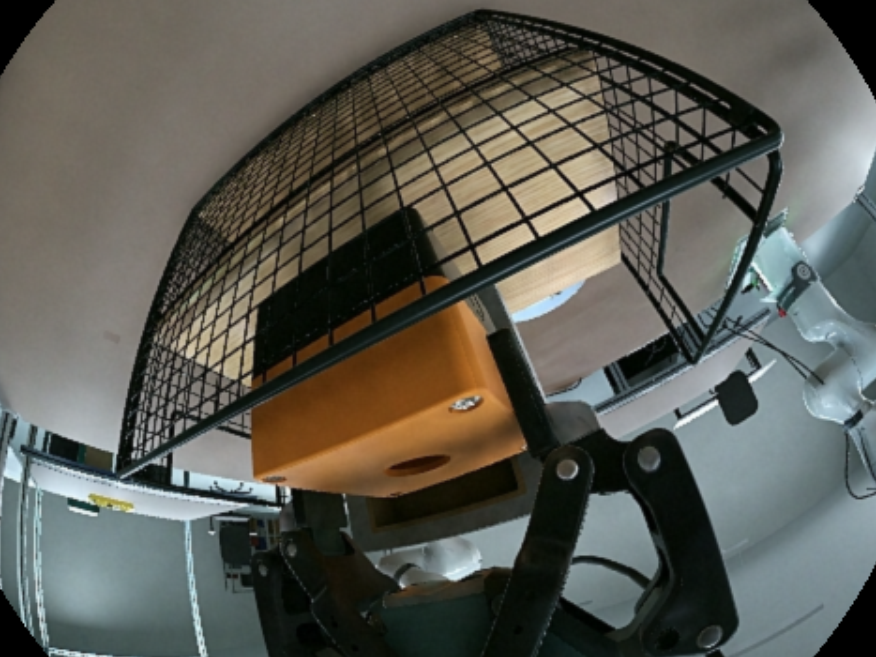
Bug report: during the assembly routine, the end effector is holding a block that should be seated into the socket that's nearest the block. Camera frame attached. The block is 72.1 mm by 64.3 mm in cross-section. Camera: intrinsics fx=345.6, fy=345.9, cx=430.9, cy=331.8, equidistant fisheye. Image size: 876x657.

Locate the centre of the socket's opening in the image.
(426, 445)
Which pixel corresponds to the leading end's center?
(442, 406)
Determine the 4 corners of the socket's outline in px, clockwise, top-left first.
(356, 408), (476, 356), (519, 489), (375, 527)
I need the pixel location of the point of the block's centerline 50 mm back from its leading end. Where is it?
(378, 368)
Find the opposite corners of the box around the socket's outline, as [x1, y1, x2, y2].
[356, 356, 519, 527]
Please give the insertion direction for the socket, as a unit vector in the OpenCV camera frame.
[0.44, 0.42, 0.79]
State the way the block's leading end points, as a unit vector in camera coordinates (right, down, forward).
[0.45, 0.42, 0.79]
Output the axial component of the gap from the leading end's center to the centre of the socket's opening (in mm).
17.7 mm
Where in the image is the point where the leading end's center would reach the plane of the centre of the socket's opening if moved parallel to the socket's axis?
(457, 415)
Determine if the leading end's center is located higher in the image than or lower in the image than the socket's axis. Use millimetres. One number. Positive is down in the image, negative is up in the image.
-20.1
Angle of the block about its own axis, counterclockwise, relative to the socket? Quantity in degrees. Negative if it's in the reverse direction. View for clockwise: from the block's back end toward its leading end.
2
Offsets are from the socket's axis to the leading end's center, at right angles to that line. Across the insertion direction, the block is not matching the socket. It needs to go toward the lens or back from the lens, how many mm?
Back from the lens, 9.4 mm.
